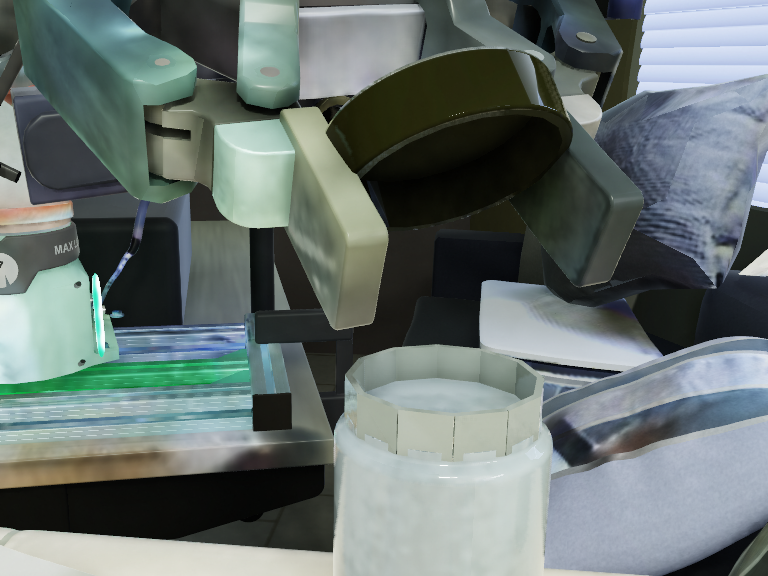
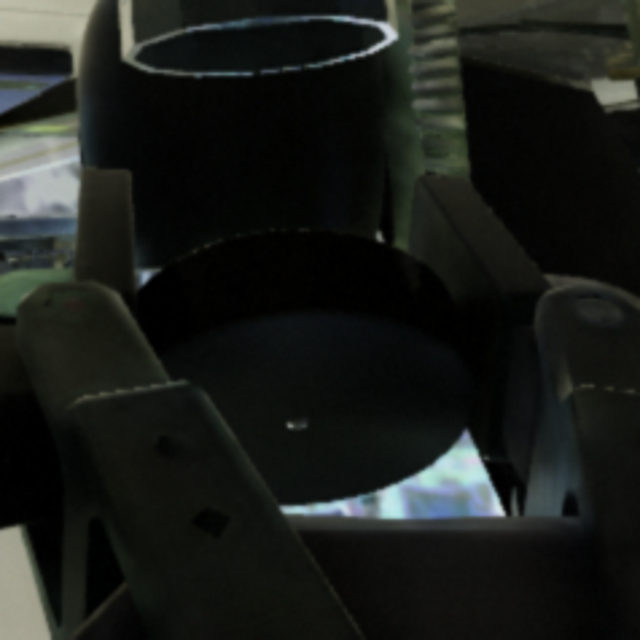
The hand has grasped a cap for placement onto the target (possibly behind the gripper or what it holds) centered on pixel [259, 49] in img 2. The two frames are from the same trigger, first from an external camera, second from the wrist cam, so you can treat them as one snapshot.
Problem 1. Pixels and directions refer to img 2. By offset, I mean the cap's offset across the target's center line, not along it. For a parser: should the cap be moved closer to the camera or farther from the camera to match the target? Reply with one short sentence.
It should be moved closer to the camera.
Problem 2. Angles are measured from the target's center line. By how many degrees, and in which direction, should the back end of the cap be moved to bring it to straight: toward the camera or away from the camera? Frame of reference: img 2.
37°, away from the camera
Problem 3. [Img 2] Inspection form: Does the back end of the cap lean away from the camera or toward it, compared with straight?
The back end leans 37° toward the camera.
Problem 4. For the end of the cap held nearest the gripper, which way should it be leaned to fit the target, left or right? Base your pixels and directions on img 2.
left
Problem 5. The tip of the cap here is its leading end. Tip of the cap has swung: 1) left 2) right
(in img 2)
1
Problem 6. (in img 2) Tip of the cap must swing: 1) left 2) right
2
